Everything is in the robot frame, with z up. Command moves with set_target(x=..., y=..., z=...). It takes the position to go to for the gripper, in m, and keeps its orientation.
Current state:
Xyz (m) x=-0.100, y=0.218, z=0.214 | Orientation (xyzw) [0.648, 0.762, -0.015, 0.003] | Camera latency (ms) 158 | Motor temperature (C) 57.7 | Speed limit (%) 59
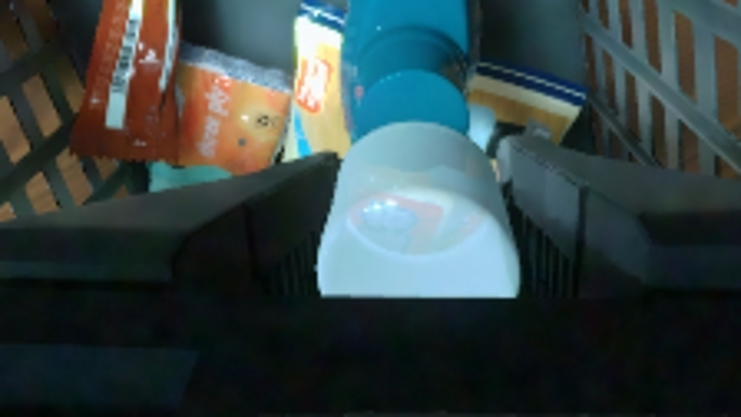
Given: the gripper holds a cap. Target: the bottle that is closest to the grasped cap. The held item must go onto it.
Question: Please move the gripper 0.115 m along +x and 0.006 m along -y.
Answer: set_target(x=0.015, y=0.212, z=0.214)
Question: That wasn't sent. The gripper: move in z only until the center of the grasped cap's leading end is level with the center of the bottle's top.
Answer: set_target(x=-0.100, y=0.218, z=0.194)
